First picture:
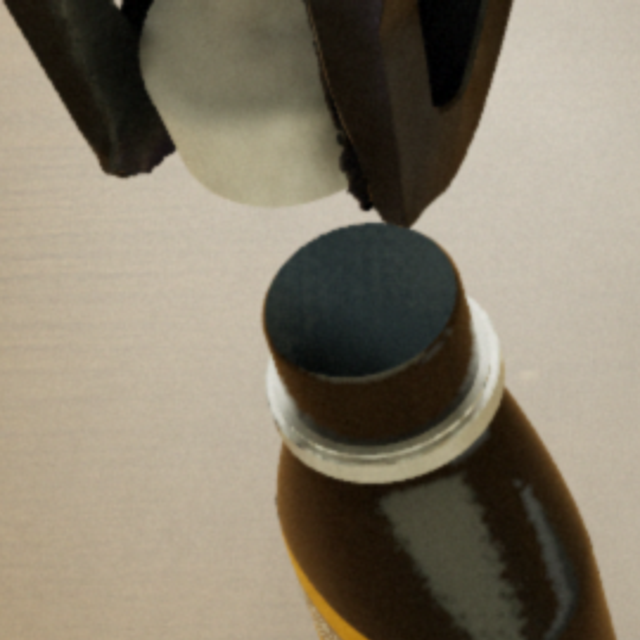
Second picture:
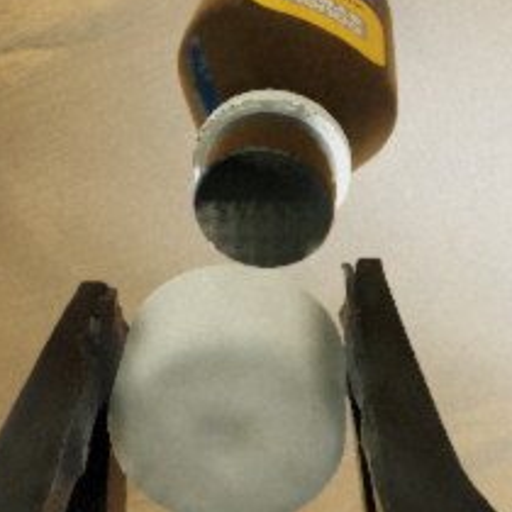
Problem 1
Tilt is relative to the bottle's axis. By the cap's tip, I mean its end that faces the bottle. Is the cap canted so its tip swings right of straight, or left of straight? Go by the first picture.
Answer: Right

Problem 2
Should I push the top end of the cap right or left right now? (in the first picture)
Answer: Right

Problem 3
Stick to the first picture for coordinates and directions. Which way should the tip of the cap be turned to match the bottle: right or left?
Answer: Left
